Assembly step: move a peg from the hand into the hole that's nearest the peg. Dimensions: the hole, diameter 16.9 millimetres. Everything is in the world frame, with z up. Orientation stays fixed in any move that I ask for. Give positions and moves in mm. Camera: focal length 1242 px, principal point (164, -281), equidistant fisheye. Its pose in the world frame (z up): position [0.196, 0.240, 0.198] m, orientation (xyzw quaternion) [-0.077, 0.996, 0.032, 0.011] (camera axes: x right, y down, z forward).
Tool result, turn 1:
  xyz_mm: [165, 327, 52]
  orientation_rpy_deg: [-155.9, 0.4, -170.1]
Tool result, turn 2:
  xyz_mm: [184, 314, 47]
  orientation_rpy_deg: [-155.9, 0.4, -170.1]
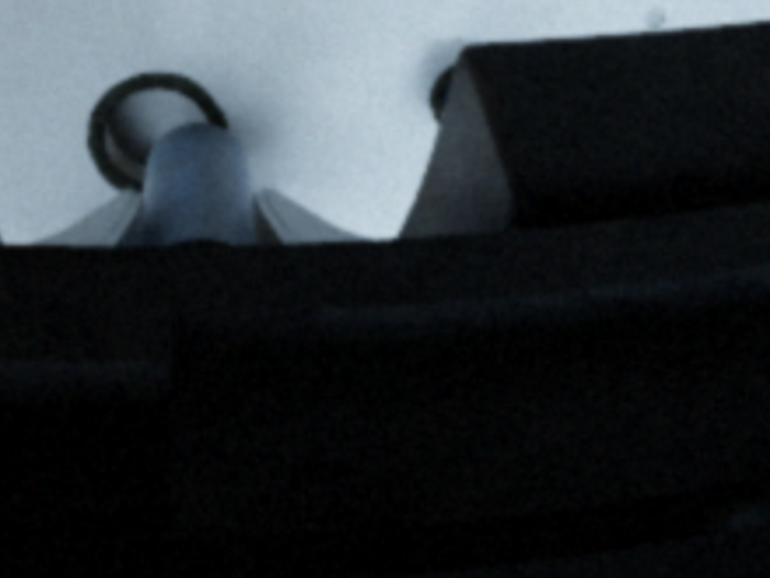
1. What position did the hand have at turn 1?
[165, 327, 52]

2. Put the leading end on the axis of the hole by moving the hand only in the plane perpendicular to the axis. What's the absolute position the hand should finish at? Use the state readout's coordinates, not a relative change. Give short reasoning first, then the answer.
Now at [184, 314, 47]
Move by [7, -3, 0]
x: 184 + 7 = 191
y: 314 - 3 = 311
z: 47 + 0 = 47
Final answer: [191, 311, 47]
